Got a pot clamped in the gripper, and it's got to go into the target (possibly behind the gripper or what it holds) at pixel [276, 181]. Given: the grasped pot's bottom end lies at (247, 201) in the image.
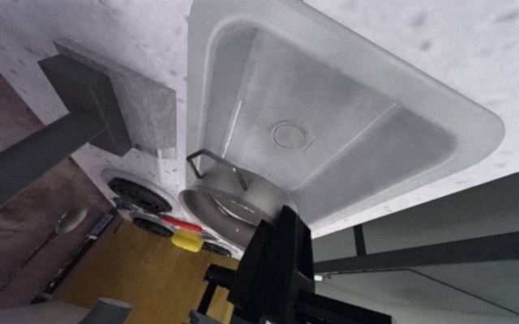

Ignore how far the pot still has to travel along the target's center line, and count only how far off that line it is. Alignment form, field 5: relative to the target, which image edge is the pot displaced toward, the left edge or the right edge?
Left edge
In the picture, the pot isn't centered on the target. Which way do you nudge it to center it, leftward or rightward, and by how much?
Rightward, 21.0 mm
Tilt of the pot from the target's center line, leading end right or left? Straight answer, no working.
Right
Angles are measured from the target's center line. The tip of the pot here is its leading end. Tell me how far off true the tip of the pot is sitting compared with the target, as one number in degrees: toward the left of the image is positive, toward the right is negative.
-9°
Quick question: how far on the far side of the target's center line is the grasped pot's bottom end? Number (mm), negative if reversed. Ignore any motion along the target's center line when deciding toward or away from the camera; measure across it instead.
-0.7
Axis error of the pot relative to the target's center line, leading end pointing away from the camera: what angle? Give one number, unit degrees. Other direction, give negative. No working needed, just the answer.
0
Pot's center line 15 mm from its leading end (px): (240, 216)
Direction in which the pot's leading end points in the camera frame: [0.39, -0.68, 0.62]
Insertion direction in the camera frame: [0.23, -0.73, 0.64]
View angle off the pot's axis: 65 degrees
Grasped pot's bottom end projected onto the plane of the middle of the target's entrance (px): (255, 175)
